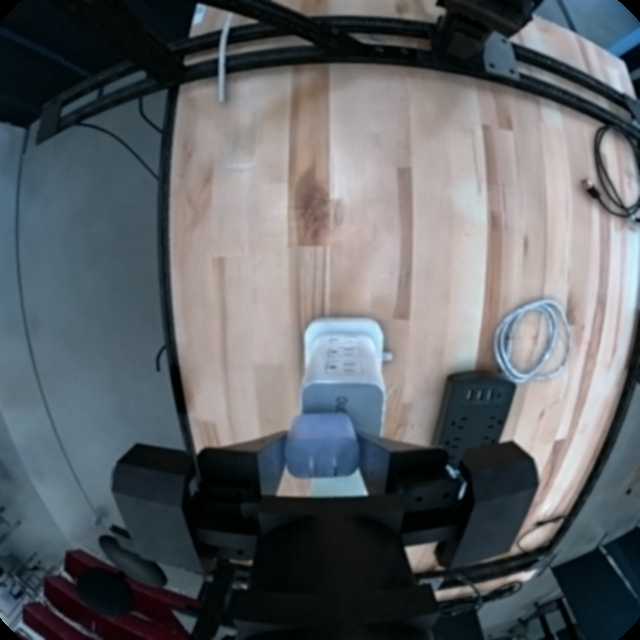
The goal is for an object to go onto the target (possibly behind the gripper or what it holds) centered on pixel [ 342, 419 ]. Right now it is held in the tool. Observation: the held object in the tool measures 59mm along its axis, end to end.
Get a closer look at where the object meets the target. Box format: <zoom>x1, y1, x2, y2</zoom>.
<zoom>270, 360, 460, 550</zoom>
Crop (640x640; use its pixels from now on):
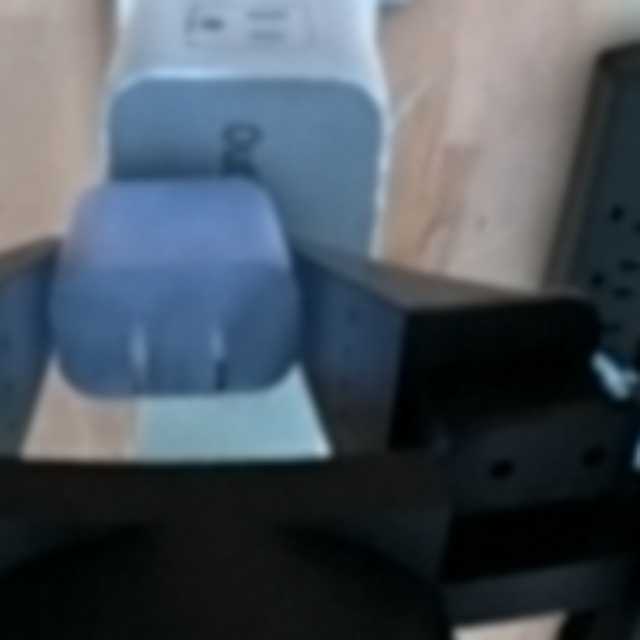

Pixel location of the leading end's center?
(171, 239)

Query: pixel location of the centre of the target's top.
(243, 199)

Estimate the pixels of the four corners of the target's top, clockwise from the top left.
(96, 68), (395, 72), (373, 310), (107, 305)

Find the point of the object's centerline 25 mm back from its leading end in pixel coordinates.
(174, 289)

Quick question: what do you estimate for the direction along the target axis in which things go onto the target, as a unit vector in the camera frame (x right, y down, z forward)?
[0.08, -0.22, 0.97]

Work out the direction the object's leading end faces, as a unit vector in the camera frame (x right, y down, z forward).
[-0.02, -0.03, 1.00]

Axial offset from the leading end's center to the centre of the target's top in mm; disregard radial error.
7.1 mm

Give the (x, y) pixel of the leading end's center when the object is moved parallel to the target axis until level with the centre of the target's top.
(174, 221)

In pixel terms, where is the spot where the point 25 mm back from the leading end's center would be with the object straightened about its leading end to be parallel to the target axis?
(161, 311)

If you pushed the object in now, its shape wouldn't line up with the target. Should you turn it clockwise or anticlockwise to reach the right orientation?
Turn it clockwise.

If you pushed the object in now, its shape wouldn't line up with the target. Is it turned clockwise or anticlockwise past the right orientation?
It's turned anticlockwise past it.

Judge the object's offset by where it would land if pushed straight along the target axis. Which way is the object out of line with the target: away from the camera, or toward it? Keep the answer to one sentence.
It is out of line away from the camera.

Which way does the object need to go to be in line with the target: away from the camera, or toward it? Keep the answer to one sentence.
It needs to go toward the camera.

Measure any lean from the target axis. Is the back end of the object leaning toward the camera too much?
Yes

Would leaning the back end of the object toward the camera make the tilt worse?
Yes

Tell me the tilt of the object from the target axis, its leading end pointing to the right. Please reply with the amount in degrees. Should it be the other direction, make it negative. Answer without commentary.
-5

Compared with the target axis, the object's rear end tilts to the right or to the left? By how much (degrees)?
5° right
